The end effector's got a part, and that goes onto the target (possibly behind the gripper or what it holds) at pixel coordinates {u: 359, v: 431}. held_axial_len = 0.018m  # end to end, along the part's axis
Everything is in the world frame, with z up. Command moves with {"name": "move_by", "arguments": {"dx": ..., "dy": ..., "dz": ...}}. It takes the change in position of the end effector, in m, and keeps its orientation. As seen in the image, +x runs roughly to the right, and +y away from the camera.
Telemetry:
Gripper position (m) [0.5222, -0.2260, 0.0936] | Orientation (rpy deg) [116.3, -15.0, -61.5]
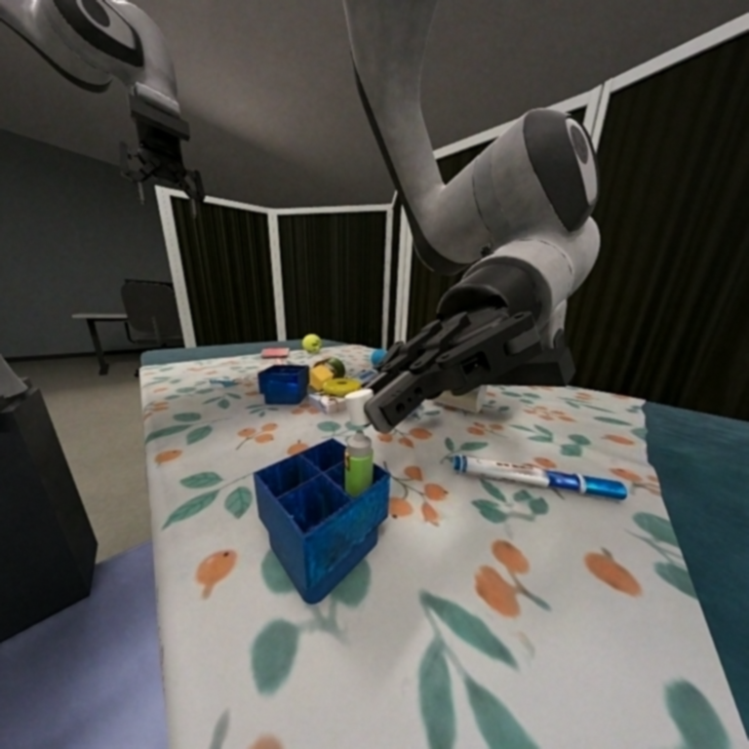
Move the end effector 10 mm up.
{"name": "move_by", "arguments": {"dx": 0.0000, "dy": 0.0000, "dz": 0.0100}}
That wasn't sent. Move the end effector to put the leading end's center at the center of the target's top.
{"name": "move_by", "arguments": {"dx": -0.0033, "dy": -0.0048, "dz": -0.0051}}
